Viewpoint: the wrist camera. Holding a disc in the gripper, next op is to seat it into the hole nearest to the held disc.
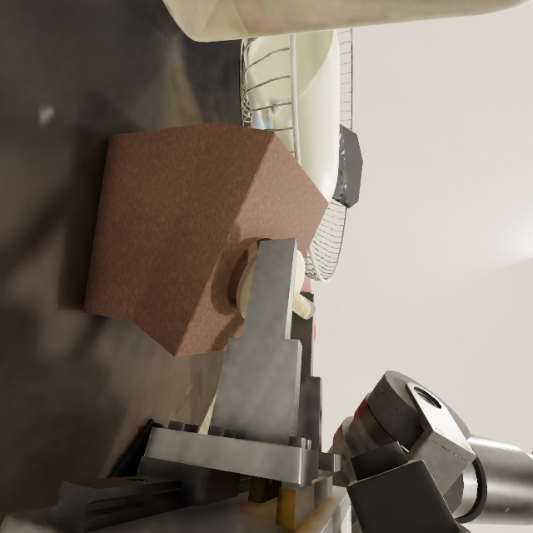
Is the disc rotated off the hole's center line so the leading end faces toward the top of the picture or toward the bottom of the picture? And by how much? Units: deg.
1° down
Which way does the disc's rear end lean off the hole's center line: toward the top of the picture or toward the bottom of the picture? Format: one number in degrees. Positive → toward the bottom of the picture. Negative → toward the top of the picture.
-1
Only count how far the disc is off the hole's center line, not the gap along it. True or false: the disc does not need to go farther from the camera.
False
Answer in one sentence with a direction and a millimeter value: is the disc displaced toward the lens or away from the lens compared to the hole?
It is displaced 6 mm toward the lens.
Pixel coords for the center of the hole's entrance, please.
(255, 275)
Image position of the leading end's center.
(263, 281)
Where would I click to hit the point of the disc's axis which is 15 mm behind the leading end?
(288, 293)
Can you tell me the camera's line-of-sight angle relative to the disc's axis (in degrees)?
60
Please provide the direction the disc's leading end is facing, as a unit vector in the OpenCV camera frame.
[-0.78, -0.35, 0.51]
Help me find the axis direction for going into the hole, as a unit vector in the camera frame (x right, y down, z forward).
[-0.78, -0.37, 0.50]
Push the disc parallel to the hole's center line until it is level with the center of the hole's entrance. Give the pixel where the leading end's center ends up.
(250, 274)
